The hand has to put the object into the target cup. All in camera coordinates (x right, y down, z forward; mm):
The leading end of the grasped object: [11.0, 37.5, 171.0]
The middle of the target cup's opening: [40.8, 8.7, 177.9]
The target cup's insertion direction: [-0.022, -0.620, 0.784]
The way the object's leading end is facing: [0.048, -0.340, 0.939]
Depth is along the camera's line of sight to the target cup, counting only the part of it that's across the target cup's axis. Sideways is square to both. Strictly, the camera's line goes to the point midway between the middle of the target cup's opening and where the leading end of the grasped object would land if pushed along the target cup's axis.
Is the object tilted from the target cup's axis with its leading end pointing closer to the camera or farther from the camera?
Farther
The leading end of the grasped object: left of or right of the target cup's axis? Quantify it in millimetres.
34 mm left
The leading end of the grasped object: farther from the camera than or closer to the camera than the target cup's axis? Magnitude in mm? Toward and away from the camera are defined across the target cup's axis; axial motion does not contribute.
11 mm farther
